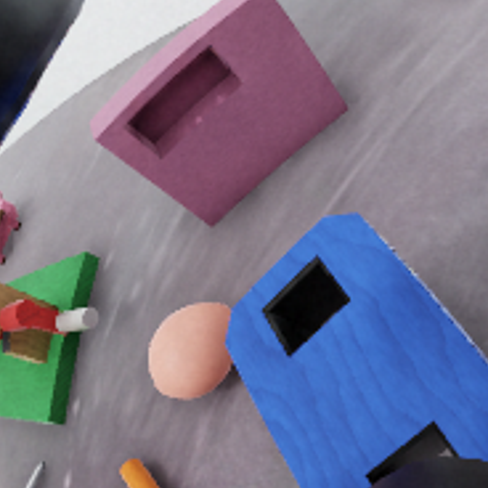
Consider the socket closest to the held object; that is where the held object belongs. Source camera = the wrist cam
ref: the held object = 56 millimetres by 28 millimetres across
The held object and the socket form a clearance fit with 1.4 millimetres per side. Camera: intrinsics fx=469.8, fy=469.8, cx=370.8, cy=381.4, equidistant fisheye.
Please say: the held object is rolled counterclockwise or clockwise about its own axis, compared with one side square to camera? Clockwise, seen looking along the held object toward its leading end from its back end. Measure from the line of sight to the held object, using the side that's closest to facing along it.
Counterclockwise
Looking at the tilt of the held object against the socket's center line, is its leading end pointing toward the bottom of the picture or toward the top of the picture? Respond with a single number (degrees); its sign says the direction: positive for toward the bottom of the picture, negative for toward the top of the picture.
0
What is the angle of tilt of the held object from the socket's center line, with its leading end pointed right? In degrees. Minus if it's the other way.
1
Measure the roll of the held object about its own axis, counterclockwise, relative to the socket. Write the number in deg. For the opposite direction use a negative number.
5
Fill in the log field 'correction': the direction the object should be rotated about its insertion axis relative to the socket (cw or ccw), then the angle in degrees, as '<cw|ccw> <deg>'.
cw 5
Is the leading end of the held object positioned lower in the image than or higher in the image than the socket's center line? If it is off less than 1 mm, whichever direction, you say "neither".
Lower
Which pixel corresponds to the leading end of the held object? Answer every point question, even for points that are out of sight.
x=301, y=278
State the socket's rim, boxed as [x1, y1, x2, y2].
[122, 44, 244, 159]
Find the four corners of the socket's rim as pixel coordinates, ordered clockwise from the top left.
x=122, y=127, x=210, y=44, x=244, y=83, x=161, y=159
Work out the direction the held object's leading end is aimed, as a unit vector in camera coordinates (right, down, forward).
[-0.52, -0.75, 0.40]
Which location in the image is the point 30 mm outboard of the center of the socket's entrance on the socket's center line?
x=199, y=124
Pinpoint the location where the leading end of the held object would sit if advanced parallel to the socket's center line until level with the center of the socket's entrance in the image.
x=186, y=118
